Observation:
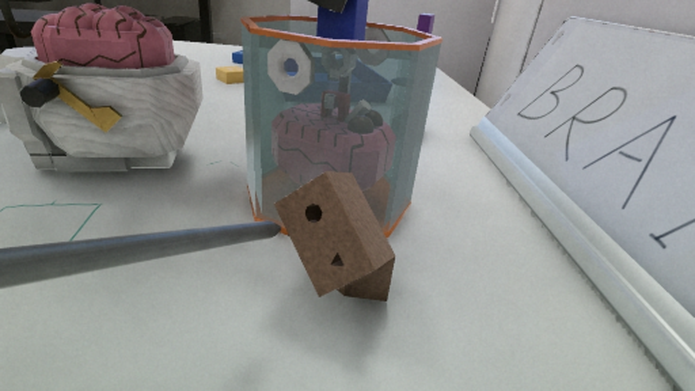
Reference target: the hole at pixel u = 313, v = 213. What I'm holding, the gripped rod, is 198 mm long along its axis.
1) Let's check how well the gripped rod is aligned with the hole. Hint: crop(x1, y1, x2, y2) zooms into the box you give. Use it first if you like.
crop(220, 190, 360, 330)
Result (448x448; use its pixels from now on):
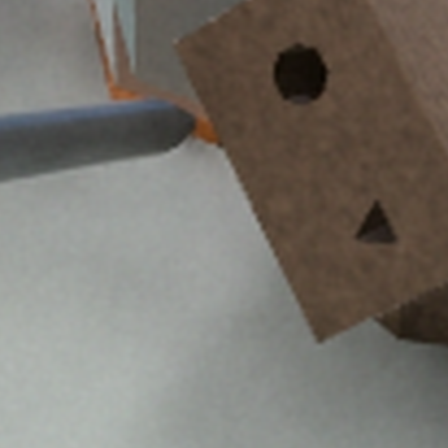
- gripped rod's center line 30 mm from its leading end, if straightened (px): (19, 157)

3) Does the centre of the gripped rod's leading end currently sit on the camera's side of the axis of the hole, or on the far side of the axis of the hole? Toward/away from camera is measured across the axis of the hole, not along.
far side

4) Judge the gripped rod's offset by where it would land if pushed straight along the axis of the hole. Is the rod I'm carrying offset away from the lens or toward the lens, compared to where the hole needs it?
It's offset away from the lens.
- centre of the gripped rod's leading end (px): (190, 122)
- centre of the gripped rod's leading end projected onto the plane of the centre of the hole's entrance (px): (228, 114)
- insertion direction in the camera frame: [0.37, -0.03, 0.93]
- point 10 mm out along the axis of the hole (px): (259, 81)
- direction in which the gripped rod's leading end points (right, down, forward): [0.34, 0.00, 0.94]

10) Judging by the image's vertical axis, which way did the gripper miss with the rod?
Down
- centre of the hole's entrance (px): (300, 74)
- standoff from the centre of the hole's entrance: 9 mm
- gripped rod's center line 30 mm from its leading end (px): (25, 146)
